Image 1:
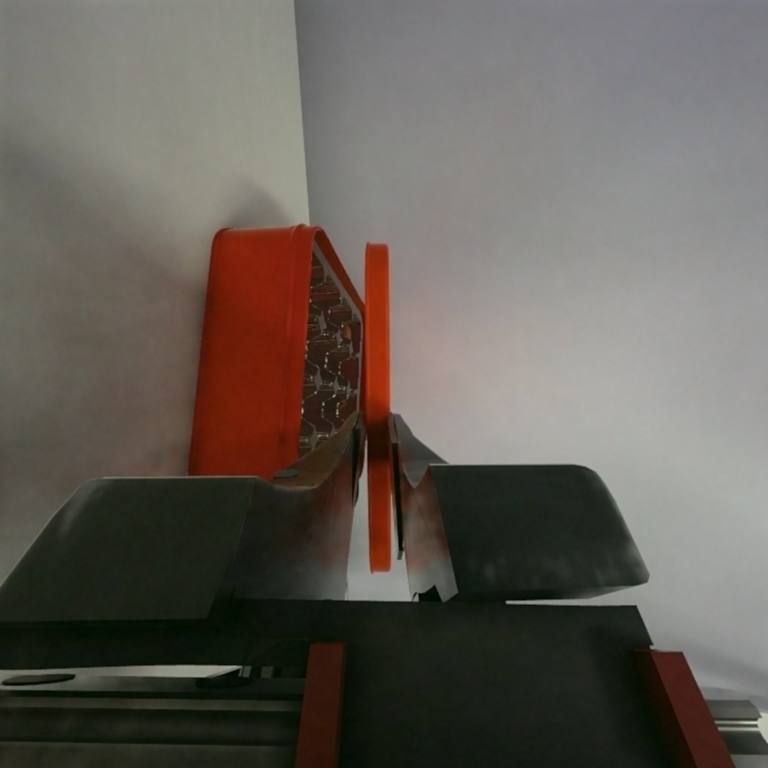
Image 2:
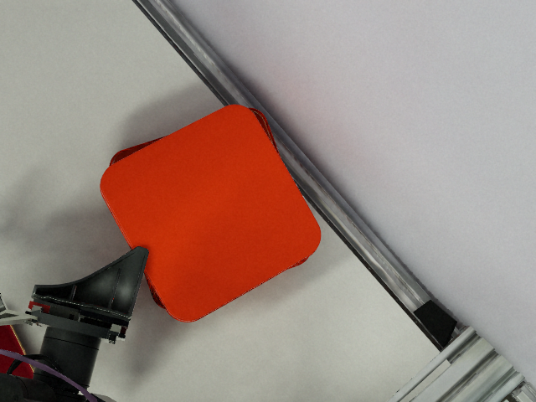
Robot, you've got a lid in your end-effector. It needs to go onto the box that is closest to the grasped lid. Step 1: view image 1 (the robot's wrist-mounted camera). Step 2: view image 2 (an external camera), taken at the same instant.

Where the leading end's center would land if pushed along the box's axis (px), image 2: (211, 213)
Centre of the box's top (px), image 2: (210, 206)
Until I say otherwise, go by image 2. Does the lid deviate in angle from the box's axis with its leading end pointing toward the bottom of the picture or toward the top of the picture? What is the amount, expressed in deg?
Down, 5°
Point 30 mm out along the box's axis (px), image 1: (382, 388)
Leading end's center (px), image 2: (211, 211)
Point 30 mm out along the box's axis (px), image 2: (210, 203)
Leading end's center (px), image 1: (374, 397)
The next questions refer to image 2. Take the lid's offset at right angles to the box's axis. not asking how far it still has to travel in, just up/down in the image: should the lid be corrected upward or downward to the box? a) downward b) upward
b
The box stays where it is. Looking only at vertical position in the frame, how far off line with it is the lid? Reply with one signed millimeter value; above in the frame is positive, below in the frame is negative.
-8 mm
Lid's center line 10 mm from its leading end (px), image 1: (386, 396)
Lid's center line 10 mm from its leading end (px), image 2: (212, 209)
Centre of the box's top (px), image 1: (347, 387)
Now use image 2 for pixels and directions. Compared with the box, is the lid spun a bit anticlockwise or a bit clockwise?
anticlockwise
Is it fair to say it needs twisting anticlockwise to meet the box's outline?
No
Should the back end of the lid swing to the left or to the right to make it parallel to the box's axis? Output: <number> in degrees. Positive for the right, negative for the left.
-6
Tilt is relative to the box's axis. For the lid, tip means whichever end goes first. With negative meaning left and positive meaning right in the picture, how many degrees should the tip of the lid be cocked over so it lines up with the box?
6°
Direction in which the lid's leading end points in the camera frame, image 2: [-0.16, 0.20, 0.97]
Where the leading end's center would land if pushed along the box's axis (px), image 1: (346, 395)
